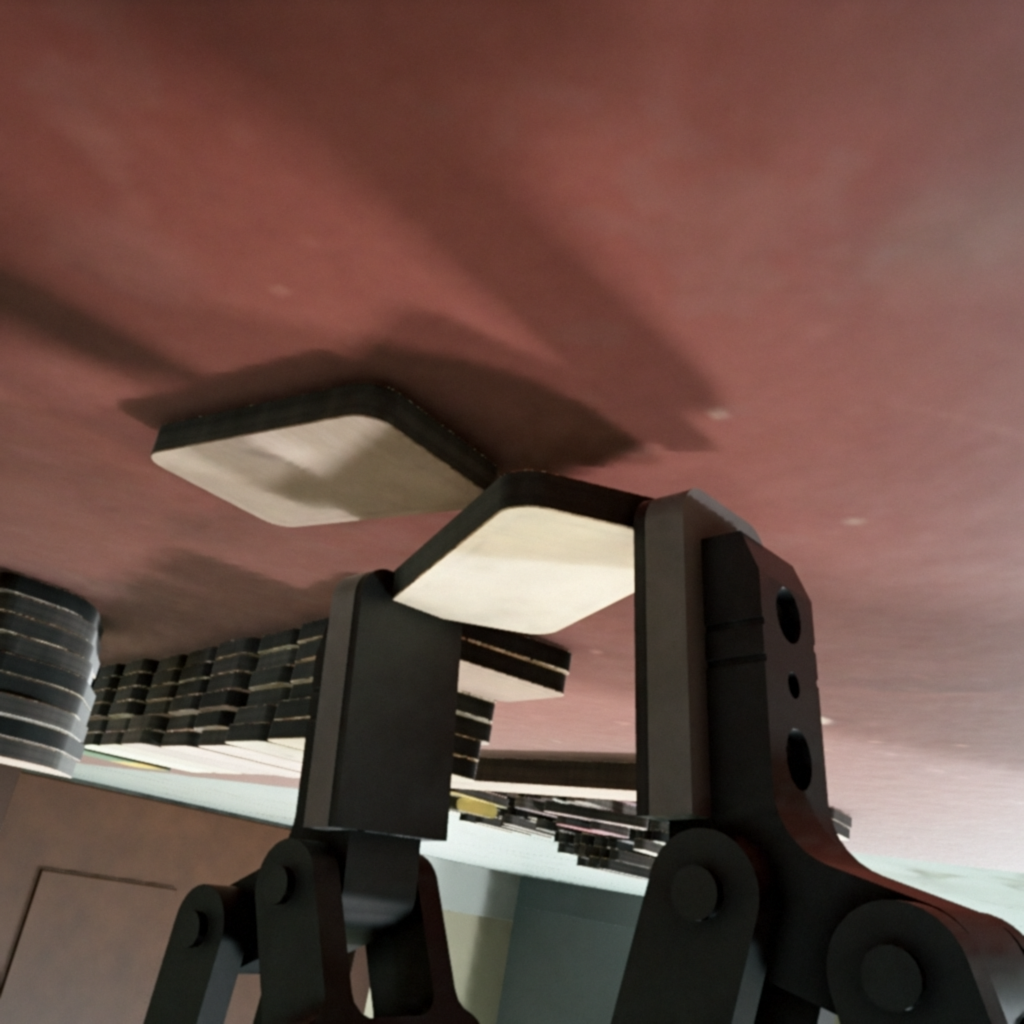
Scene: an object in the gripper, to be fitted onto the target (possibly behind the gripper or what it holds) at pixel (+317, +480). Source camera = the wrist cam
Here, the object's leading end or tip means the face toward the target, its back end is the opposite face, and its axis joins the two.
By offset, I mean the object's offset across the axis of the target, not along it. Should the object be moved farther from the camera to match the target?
Yes
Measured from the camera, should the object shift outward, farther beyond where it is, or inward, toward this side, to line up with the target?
Outward
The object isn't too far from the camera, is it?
No, it isn't.
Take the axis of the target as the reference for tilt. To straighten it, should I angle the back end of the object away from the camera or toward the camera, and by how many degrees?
Away from the camera, 3 degrees
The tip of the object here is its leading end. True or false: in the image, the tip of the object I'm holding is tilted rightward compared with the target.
False
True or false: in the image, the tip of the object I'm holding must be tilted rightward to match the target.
True
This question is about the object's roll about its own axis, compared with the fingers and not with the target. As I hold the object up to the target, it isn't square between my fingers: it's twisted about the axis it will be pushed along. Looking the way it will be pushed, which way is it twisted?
Counterclockwise
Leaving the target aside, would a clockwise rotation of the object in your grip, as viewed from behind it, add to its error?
No
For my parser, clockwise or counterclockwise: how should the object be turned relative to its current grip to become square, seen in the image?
clockwise
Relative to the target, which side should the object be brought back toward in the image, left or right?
Left
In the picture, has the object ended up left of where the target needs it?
No
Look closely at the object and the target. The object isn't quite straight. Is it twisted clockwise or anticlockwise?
anticlockwise
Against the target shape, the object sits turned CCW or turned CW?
CCW
